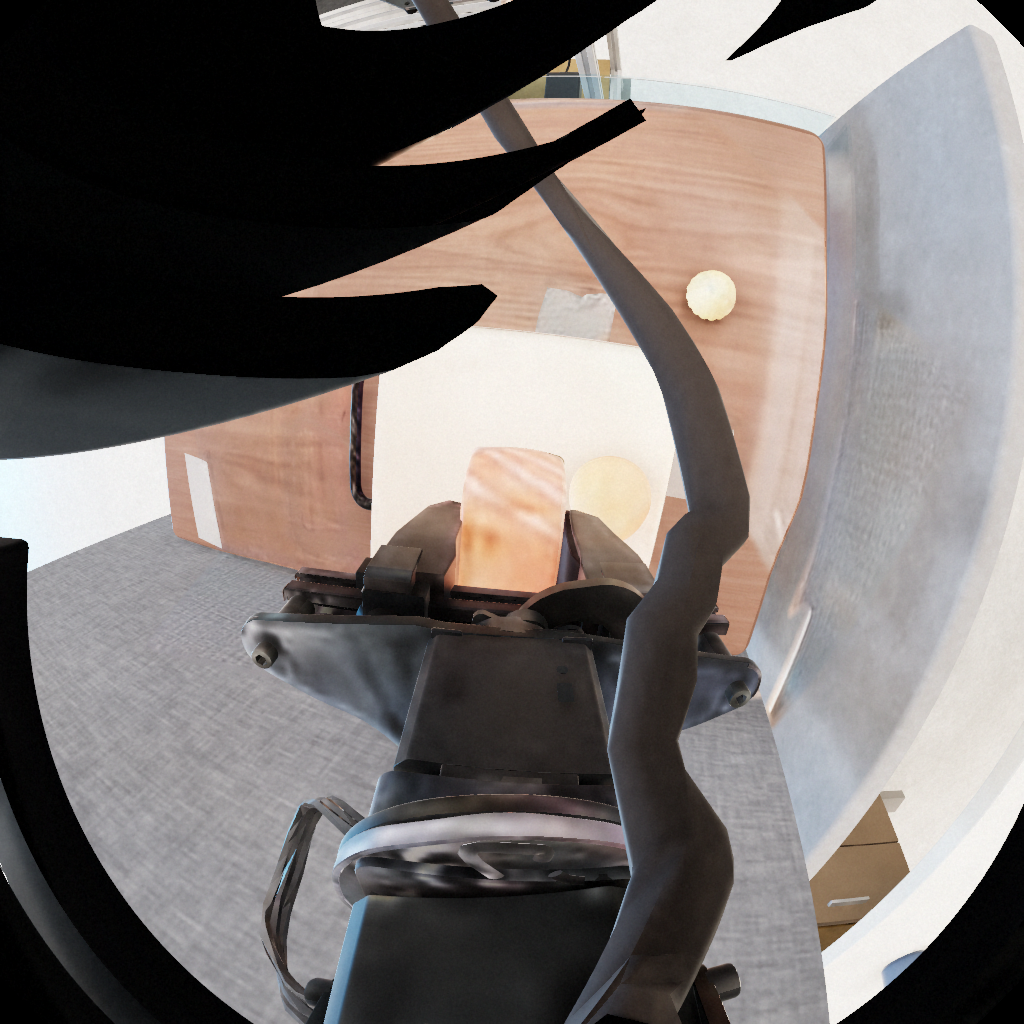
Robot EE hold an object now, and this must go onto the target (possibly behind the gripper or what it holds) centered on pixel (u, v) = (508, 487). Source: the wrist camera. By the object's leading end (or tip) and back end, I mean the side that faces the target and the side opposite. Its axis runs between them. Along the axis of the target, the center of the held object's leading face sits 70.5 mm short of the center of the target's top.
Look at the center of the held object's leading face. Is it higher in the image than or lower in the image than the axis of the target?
Higher
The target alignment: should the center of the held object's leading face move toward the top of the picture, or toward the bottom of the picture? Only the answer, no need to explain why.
Down
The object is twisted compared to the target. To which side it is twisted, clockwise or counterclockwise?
Counterclockwise
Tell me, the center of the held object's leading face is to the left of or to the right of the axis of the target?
Right
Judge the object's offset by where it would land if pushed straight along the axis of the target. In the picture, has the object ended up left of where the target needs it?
No
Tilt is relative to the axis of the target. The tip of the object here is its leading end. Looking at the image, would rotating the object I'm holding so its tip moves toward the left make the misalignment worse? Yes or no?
Yes
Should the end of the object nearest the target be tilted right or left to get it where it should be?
right
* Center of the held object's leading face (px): (511, 526)
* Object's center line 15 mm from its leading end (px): (510, 541)
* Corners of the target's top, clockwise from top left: (383, 320), (692, 356), (628, 651), (369, 588)
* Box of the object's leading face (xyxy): [461, 443, 565, 601]
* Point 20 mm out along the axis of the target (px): (496, 497)
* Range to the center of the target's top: 22.2 cm
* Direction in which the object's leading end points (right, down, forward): [0.02, -0.26, 0.97]
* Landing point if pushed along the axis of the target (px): (549, 480)
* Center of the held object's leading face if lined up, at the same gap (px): (454, 534)
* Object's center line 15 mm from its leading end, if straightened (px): (498, 541)
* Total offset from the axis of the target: 19.9 mm
